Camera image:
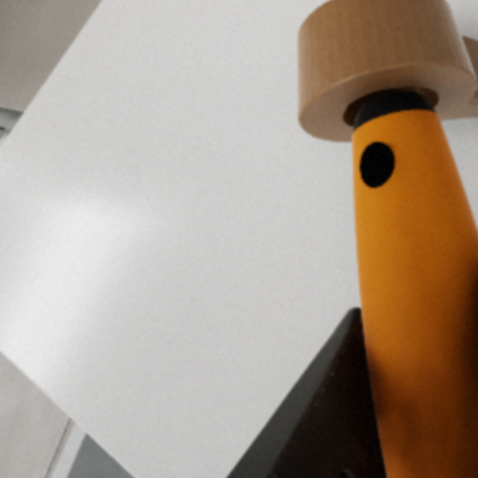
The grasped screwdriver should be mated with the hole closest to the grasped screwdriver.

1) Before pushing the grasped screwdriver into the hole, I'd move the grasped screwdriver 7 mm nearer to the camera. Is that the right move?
No. That move goes the wrong way. Move the grasped screwdriver 7 mm further from the camera. Then guide it straight in.
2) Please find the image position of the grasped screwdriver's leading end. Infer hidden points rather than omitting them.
(391, 104)
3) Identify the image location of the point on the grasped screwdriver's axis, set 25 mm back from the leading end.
(412, 212)
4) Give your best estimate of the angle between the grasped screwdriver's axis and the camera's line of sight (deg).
69
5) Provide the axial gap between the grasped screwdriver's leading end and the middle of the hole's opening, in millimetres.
1
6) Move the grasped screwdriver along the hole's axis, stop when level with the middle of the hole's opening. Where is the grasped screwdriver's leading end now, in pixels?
(390, 99)
